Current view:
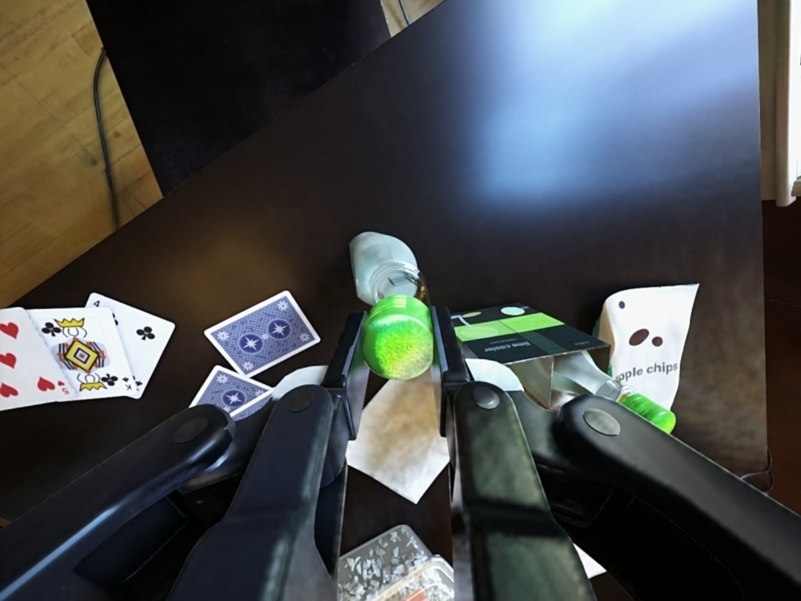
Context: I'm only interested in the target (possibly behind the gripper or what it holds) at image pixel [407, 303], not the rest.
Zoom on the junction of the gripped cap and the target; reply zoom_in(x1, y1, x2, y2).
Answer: zoom_in(310, 240, 460, 390)
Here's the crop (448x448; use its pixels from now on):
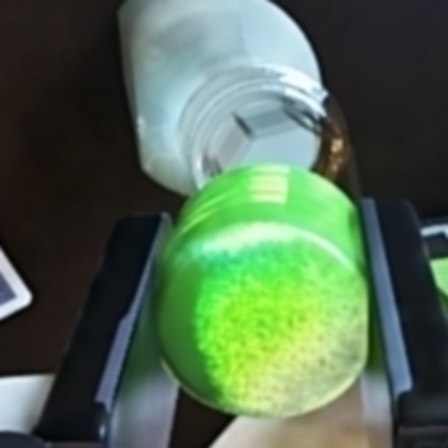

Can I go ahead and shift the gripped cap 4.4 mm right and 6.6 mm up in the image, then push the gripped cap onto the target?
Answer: No. Tilt the gripped cap's rear end 15° right and 4° up in the image, pivoting on its leading end. Then make that move, and push it straight on.

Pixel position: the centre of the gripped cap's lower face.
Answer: (269, 255)

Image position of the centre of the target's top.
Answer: (291, 190)

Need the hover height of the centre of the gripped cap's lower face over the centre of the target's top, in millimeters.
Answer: 6.3

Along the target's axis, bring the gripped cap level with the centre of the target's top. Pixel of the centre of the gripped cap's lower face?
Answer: (260, 238)

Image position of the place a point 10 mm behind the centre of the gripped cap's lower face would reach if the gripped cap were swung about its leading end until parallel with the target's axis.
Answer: (287, 287)

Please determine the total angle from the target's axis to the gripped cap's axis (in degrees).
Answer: 15
